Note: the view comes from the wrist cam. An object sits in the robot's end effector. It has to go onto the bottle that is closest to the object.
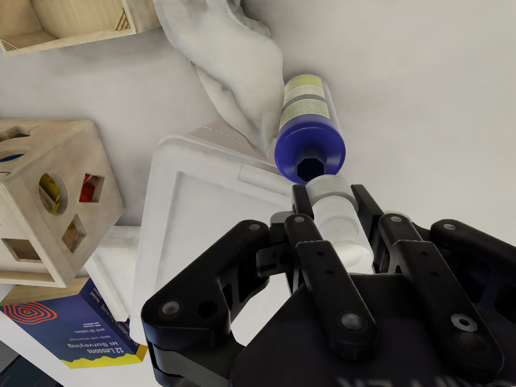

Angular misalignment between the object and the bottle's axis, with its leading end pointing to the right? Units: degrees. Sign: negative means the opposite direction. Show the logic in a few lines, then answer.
Leading end at (326, 196)
50 mm back along its center line: (346, 260)
If it were straight, that would be at (335, 265)
The difference has a component of 11.2 px to the right
At about 2.49 px/mm, that's 11.2 / 2.49 = 4.5 mm
Its back end leans asin(4.5 / 50) = 5° that way, so its leading end points to the left
=> -5
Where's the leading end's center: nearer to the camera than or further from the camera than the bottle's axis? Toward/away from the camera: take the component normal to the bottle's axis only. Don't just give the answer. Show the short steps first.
Leading end at (326, 196), bottle at (310, 170)
Gap along the axis ≈ 37.5 mm
Pushed straight on, it lands at (321, 163)
Its miss has a component of 5.4 px nearer to the camera
Scale that way ≈ 1.32 px/mm
Offset = 5.4 / 1.32 = 4.1 mm
=> Nearer
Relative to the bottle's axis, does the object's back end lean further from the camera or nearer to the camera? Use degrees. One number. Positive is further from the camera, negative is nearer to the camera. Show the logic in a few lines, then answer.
If it were straight, the object would be seen about 36° from end-on
It's seen about 33° from end-on
Its back end leans 36 - 33 = 3° nearer to the camera, so its leading end points further from the camera
=> -3
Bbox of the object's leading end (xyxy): [301, 174, 351, 217]
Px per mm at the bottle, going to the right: 1.5
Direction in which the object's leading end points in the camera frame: [0.02, -0.51, 0.86]
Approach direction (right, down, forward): [0.10, -0.57, 0.82]
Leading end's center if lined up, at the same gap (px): (313, 203)
